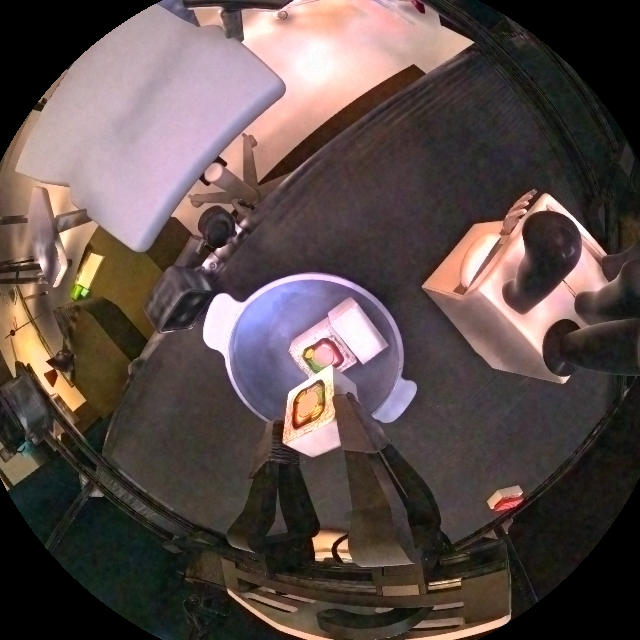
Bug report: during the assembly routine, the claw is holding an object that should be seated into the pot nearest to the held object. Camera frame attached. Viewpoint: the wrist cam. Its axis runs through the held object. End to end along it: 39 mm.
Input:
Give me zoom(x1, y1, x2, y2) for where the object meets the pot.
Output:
zoom(180, 190, 470, 480)
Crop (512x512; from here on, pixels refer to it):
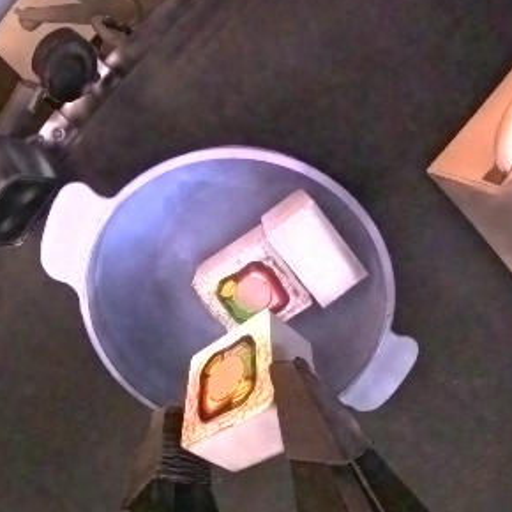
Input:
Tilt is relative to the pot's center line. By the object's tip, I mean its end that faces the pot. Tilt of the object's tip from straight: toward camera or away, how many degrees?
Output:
Toward, 15°
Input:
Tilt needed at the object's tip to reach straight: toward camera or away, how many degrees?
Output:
Away, 15°
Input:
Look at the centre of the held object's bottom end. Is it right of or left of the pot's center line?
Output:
Right
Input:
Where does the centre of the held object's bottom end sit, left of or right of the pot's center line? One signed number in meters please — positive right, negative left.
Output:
+0.0056
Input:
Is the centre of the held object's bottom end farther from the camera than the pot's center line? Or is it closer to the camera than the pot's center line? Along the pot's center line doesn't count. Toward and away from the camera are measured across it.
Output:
Farther
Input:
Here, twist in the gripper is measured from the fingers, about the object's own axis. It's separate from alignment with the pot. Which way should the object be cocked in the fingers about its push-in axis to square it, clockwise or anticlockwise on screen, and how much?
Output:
clockwise, 5°
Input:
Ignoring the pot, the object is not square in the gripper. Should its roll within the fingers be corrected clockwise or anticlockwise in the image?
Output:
Clockwise
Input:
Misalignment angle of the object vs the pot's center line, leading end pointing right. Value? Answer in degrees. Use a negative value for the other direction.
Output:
-1
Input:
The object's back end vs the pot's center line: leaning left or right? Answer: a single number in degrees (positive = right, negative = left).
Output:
+1
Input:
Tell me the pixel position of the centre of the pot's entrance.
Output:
[235, 314]
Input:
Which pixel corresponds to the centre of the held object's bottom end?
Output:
[249, 349]
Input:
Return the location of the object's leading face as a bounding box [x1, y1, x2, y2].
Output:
[191, 306, 309, 384]
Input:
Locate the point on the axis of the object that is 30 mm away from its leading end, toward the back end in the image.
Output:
[249, 419]
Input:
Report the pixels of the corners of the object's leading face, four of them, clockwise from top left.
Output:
[191, 356], [268, 306], [309, 339], [233, 384]
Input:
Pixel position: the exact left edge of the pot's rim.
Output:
[86, 304]
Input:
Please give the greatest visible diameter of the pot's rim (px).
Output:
299 px
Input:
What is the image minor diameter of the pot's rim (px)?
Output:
268 px
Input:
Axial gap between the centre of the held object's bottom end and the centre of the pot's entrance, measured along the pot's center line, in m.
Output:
0.0104 m
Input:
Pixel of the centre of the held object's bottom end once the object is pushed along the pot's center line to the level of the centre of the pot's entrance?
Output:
[249, 334]
